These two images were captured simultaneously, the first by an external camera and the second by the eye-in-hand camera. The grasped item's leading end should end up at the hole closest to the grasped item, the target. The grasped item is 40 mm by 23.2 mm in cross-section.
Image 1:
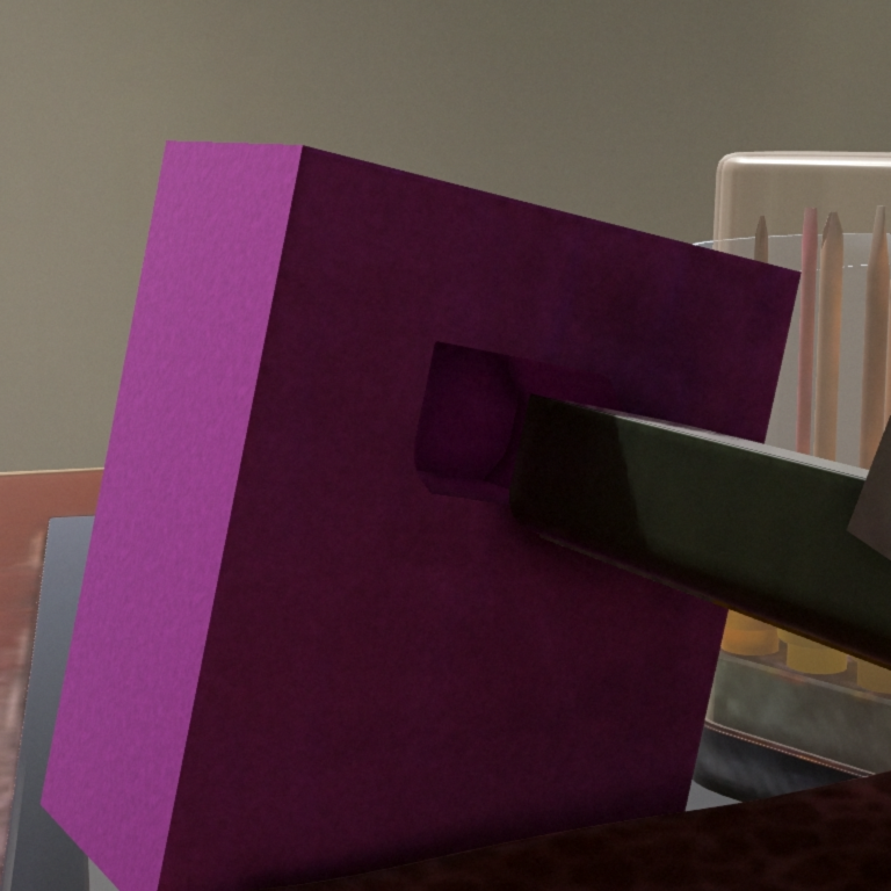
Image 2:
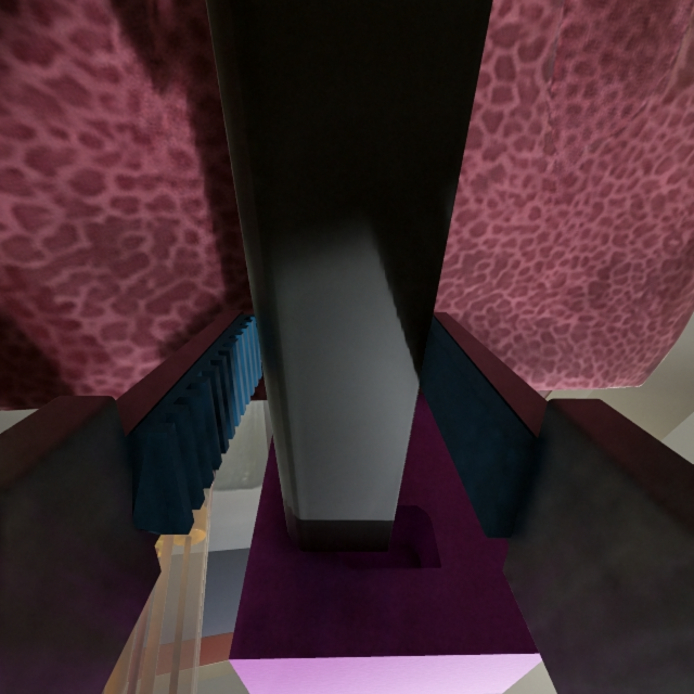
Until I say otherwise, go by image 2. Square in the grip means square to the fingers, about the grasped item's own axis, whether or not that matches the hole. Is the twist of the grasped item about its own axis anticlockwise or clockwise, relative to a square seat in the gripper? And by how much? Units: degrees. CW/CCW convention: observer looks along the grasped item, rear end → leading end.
0°
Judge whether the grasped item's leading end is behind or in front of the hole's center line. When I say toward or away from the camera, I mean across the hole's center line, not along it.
behind
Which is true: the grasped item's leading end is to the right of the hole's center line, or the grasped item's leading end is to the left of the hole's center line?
left
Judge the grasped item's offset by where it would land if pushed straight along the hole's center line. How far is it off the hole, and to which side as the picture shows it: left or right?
19.3 mm to the left
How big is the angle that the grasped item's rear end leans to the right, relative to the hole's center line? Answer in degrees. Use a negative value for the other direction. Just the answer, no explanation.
0
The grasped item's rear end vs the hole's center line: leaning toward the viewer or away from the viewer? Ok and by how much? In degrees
0°
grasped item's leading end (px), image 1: [608, 476]
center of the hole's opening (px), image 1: [524, 433]
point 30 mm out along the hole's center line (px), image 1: [630, 463]
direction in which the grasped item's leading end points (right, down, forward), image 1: [-0.50, -0.16, 0.85]
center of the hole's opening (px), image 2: [383, 535]
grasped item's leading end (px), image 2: [337, 523]
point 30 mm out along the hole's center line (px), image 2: [390, 493]
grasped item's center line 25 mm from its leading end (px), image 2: [337, 488]
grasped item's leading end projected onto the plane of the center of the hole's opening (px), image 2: [337, 523]
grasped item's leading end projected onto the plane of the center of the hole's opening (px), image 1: [607, 476]
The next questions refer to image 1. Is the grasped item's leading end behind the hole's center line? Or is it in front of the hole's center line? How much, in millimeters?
behind, 19.2 mm
